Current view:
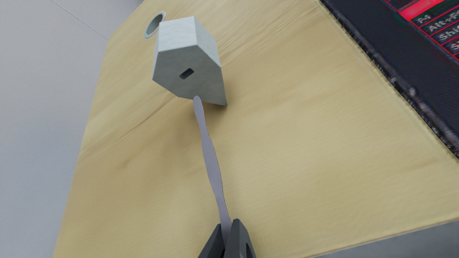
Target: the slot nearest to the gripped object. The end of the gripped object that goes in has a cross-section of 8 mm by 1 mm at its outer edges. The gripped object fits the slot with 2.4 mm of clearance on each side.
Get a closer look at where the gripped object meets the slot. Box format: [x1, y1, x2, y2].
[130, 50, 230, 150]
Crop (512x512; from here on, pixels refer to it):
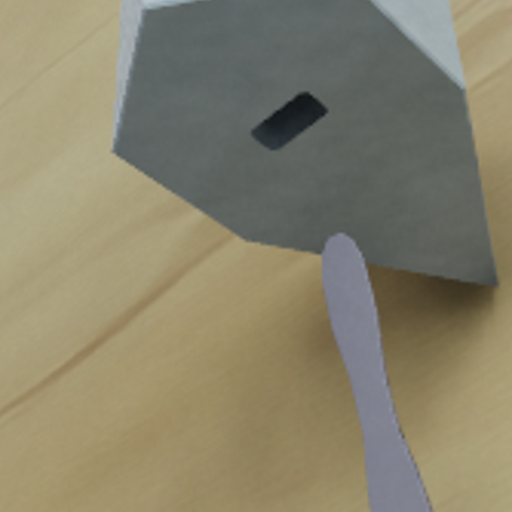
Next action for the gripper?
Tilt the gripped object's back end 7° left and 9° towards the camera, pivoting on its leading end. Roll it 9° counterclockwise, as seen from its back end. Shift the gripped object 6 mm left and 7 mm towards the camera. Then slide it straight in.
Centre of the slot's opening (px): [288, 122]
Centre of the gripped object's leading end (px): [334, 235]
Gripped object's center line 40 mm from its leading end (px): [389, 463]
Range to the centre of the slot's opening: 19.4 cm
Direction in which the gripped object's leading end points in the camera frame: [-0.26, -0.88, 0.41]
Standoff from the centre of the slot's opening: 19 mm
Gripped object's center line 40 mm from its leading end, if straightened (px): [354, 446]
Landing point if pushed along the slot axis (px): [327, 153]
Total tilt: 12°
